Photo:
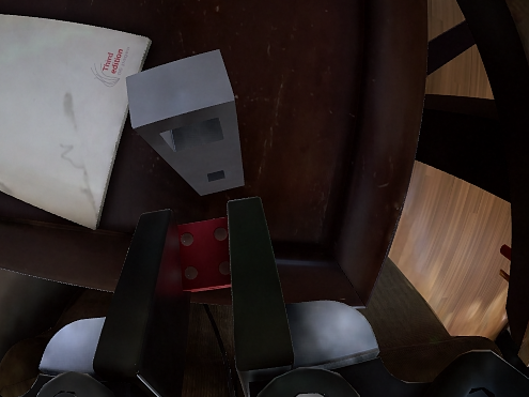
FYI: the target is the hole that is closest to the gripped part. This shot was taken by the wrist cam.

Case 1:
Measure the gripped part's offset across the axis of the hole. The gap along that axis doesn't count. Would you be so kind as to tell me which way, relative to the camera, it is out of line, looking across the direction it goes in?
Toward the camera
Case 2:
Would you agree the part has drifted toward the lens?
Yes
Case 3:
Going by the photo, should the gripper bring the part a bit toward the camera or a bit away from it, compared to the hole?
A bit away from the camera, 4 mm.
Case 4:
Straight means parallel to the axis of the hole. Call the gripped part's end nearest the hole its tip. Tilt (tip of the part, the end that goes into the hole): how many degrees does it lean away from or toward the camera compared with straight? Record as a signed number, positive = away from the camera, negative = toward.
9°
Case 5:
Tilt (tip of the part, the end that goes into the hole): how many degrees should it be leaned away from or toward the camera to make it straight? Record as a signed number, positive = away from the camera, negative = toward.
-9°
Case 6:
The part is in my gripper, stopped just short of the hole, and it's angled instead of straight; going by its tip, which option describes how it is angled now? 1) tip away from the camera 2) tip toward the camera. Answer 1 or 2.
1
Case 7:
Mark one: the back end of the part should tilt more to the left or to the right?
right
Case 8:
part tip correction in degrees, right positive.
-4
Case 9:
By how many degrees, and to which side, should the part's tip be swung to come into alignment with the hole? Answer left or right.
4 degrees, left
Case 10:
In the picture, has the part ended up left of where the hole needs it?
Yes
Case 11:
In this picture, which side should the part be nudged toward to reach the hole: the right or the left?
It should be nudged toward the right.
